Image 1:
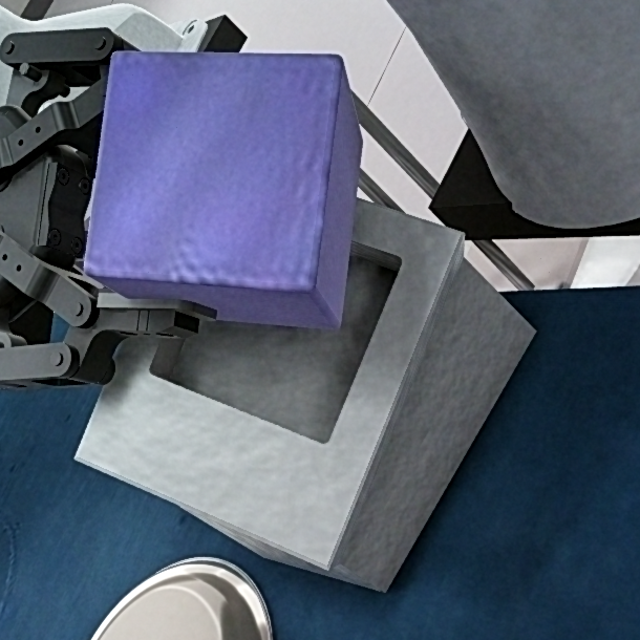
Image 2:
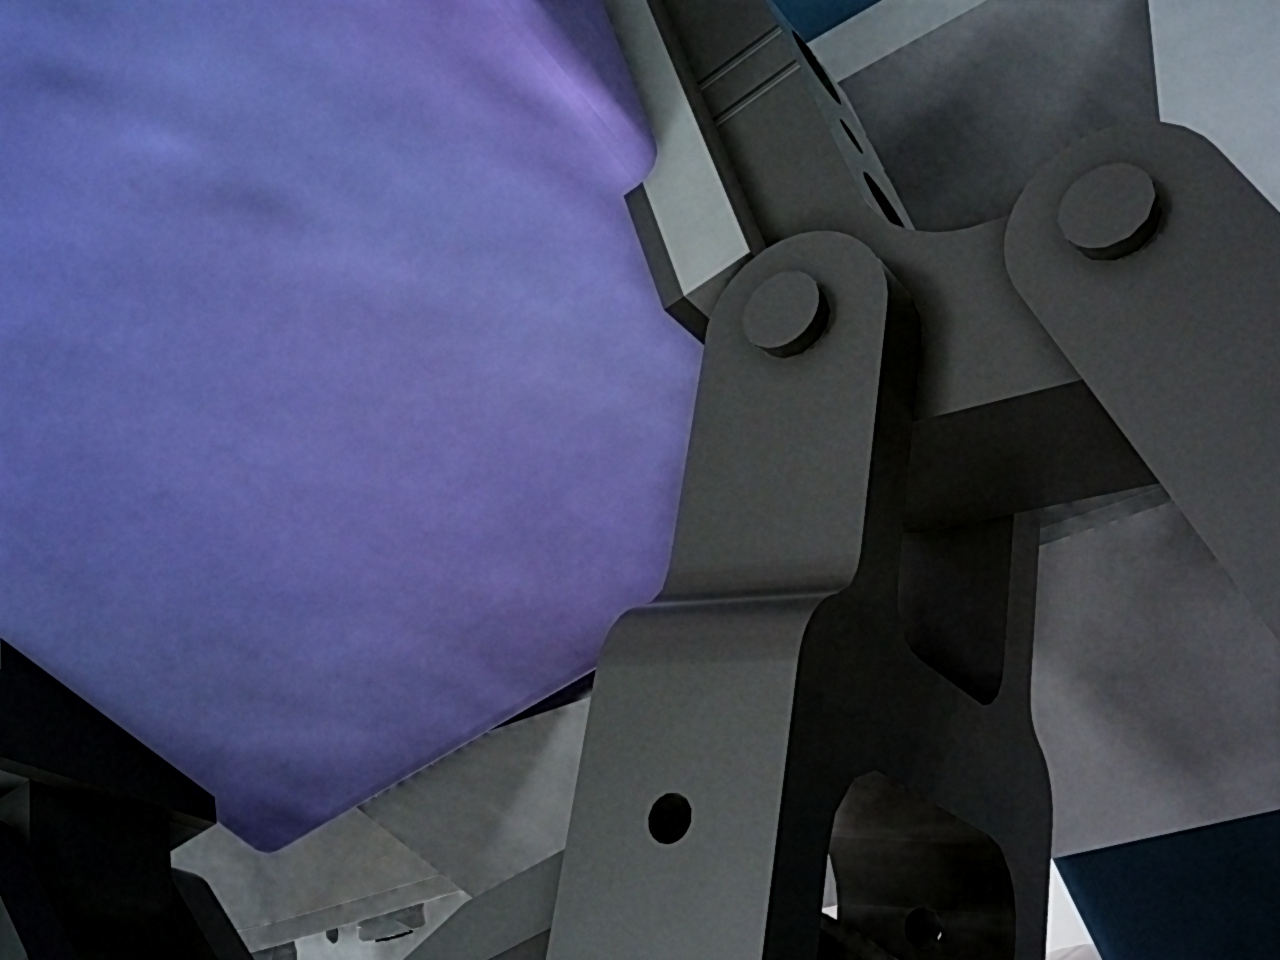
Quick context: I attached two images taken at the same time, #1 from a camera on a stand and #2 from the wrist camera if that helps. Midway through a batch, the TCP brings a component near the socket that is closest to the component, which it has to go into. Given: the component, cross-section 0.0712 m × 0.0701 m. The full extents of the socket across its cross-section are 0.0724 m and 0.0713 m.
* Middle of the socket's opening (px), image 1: (272, 317)
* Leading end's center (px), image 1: (255, 228)
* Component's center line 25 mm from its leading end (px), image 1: (241, 209)
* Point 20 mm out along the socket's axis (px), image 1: (262, 307)
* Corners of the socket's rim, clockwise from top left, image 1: (219, 194), (403, 258), (328, 446), (147, 373)
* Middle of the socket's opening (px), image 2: (821, 254)
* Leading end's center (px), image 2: (567, 460)
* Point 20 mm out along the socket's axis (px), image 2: (707, 105)
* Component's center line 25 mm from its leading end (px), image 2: (405, 288)
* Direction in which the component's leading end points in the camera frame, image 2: [0.59, 0.65, 0.48]
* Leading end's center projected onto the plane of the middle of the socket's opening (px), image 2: (575, 468)
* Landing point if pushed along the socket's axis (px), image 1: (256, 229)
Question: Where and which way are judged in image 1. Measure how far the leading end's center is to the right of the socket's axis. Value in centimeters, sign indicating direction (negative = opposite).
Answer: -0.6
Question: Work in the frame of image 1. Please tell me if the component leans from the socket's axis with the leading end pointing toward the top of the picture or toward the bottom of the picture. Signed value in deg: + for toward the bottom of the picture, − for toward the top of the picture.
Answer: -1
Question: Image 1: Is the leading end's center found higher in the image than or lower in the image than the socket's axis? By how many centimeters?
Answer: 3.3 cm higher
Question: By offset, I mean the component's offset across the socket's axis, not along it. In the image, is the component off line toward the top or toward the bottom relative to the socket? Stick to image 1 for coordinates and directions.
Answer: Toward the top
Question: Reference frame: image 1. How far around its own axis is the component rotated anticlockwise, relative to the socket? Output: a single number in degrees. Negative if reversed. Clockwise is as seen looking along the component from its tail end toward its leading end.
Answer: +15
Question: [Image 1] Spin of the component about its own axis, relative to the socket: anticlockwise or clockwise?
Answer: Anticlockwise
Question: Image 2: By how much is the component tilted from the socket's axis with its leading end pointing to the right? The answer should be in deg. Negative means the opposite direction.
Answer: -1
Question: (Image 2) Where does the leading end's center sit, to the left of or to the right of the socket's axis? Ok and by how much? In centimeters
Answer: 3.3 cm left
